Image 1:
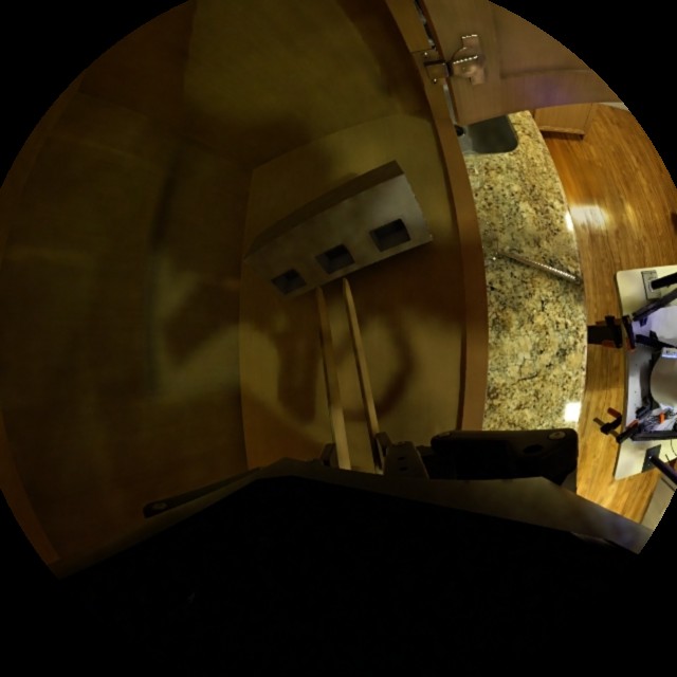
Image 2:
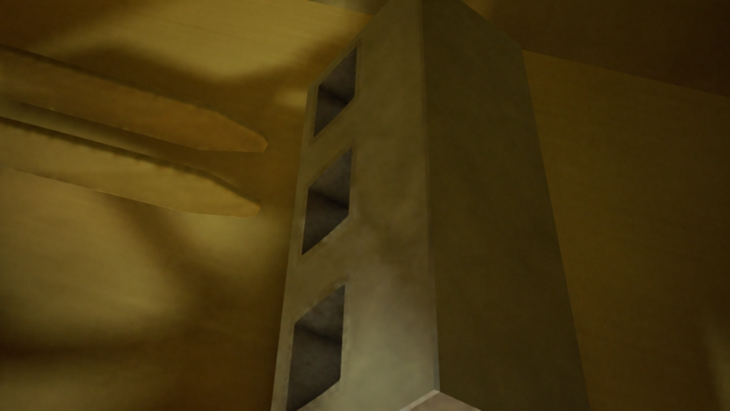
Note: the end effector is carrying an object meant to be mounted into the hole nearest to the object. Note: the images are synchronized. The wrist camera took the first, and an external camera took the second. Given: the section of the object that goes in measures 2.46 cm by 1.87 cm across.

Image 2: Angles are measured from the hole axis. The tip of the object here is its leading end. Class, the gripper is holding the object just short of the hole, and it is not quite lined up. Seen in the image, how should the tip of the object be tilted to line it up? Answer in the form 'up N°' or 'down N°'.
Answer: down 13°
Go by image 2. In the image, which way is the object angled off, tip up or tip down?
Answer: Tip up
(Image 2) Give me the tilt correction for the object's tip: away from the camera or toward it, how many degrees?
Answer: Away from the camera, 7°
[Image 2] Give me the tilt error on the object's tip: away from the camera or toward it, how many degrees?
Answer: Toward the camera, 7°
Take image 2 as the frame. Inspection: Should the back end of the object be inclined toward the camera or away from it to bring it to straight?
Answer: The back end should be inclined 7° toward the camera.
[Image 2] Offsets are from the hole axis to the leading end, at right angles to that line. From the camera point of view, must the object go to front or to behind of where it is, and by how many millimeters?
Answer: To front, 12.9 mm
